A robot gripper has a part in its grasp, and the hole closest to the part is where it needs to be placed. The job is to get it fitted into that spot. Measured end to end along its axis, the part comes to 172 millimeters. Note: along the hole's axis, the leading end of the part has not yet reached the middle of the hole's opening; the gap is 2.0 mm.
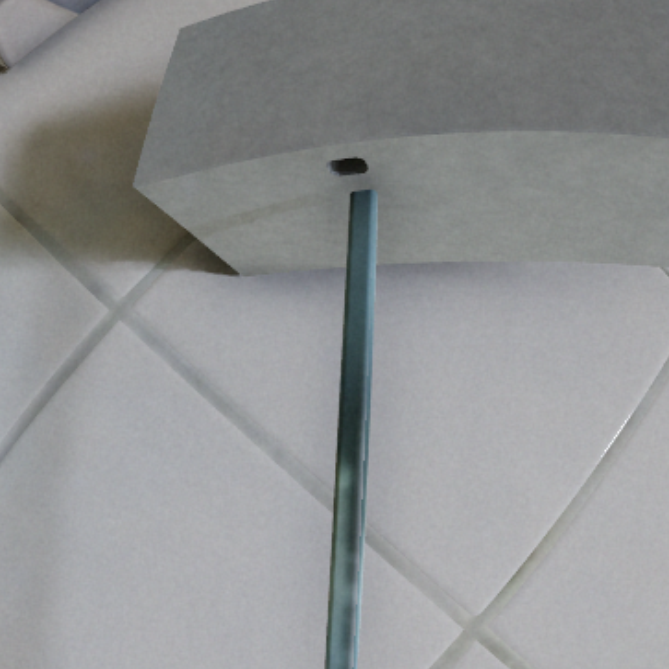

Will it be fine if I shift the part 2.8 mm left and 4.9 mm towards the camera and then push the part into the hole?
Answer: Not yet. Swing the part's tail end 3° away from the camera, pivoting on its leading end. Then make that move, and guide it straight in.
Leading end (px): [363, 195]
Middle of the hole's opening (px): [347, 166]
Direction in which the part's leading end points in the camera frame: [0.05, -0.99, 0.12]
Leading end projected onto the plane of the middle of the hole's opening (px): [364, 185]
